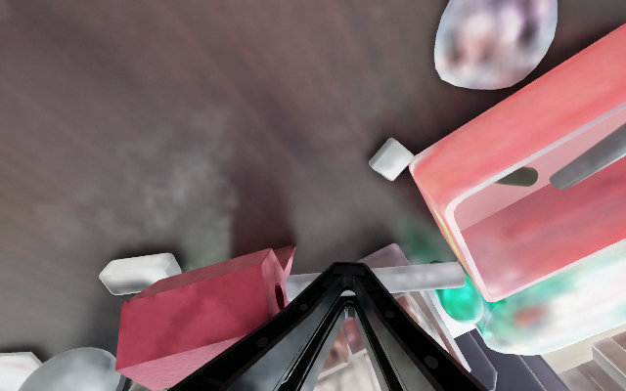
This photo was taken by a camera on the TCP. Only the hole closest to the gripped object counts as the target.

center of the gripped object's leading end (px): (287, 288)
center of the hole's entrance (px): (279, 296)
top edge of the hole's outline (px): (276, 281)
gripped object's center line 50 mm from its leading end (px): (408, 278)
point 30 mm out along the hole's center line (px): (352, 276)
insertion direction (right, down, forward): [-0.96, 0.28, 0.04]
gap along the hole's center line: 3 mm
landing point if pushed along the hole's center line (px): (280, 289)
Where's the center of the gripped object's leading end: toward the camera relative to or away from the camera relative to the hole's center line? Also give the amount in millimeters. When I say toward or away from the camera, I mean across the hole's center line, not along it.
away, 3 mm
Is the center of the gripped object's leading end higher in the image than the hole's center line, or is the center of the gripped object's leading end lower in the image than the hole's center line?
higher
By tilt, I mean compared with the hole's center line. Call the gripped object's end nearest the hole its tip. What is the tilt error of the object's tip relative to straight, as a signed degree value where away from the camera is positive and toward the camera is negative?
-4°
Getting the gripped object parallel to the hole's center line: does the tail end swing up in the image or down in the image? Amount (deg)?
up, 10°
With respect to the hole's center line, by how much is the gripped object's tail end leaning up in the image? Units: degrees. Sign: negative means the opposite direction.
-10
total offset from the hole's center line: 4 mm
